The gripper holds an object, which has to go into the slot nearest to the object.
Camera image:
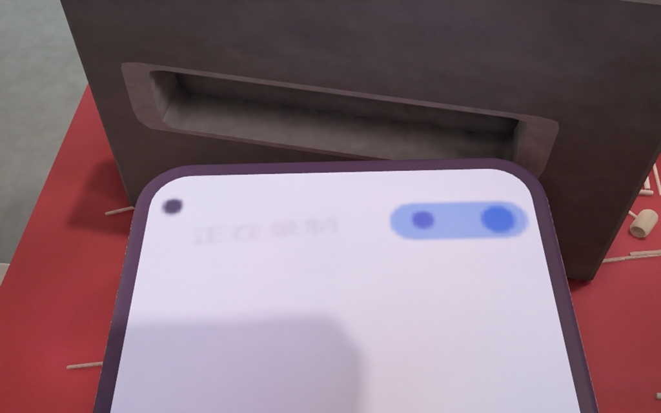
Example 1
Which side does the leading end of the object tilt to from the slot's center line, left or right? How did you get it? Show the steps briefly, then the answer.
Leading end at (339, 180)
30 mm back along its center line: (341, 314)
If it were straight, that would be at (308, 311)
The difference has a component of 33.4 px right
At about 5.82 px/mm, that's 33.4 / 5.82 = 5.7 mm
Its rear end leans asin(5.7 / 30) = 11° that way, so its leading end points left
Answer: Left
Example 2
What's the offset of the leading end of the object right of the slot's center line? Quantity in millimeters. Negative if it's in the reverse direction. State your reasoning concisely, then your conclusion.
Leading end at (339, 180), slot at (332, 123)
Gap along the axis ≈ 15.1 mm
Pushed straight in, it lands at (352, 126)
Its miss has a component of 21.0 px right
Scale that way ≈ 4.76 px/mm
Offset = 21.0 / 4.76 = 4.4 mm
Answer: 4.4
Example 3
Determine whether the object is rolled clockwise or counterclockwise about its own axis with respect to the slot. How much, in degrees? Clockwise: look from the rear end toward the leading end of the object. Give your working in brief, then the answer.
Across its leading end, its midline runs from (173, 184) to (507, 176)
Matched to the slot, that would run from (172, 180) to (506, 180)
So it's rolled about 2° counterclockwise
Answer: 2° counterclockwise
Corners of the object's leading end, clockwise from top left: (166, 162), (513, 154), (502, 197), (180, 205)
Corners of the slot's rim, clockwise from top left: (146, 68), (529, 120), (512, 177), (161, 126)
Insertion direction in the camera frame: [0.19, -0.77, 0.61]
